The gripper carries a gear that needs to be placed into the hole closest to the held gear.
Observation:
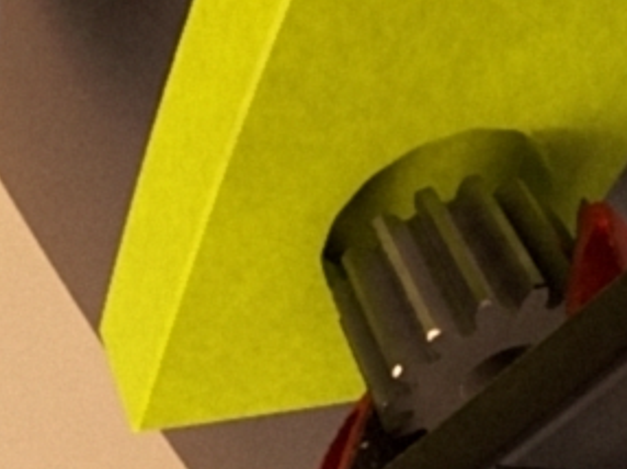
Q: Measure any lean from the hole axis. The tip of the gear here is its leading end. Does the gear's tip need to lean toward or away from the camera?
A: It needs to lean toward the camera.

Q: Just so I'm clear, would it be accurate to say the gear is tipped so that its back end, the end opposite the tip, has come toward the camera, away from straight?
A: Yes

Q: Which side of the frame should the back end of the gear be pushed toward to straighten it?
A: Right

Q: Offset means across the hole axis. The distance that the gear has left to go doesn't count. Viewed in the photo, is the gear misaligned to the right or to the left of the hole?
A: Left

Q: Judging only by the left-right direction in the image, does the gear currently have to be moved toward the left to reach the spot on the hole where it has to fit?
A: No
